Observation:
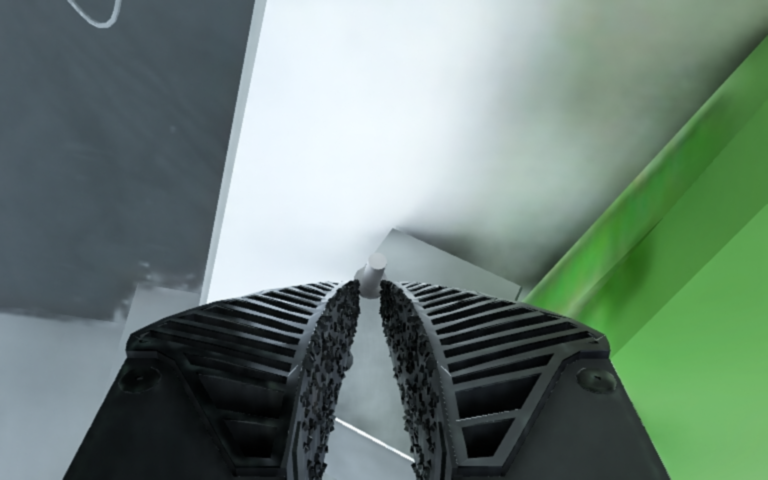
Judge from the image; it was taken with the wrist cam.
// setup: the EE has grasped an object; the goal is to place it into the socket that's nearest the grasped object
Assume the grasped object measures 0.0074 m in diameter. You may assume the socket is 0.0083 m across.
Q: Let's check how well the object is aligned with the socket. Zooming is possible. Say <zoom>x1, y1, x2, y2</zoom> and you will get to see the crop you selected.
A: <zoom>230, 200, 460, 430</zoom>
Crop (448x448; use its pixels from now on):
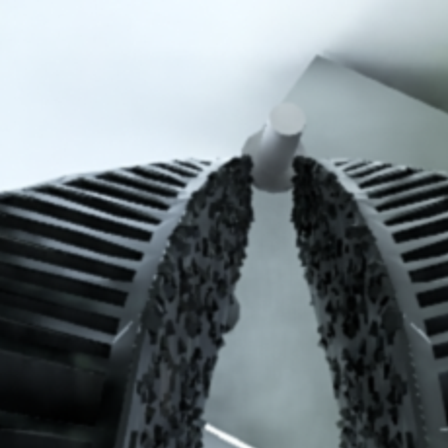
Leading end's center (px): [271, 166]
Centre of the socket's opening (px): [207, 309]
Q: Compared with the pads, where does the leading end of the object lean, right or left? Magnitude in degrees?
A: Left, 8 degrees
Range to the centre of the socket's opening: 15.8 cm
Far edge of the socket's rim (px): [213, 281]
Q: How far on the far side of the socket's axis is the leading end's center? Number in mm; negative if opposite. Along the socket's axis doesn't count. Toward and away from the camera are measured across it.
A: +2.0
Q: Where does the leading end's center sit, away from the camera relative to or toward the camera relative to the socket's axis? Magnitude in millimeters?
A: Away, 2.0 mm
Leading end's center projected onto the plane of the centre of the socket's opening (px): [241, 302]
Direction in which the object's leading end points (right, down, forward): [-0.17, 0.51, 0.85]
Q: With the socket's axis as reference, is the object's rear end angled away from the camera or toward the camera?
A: Toward
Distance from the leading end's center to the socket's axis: 4.4 mm
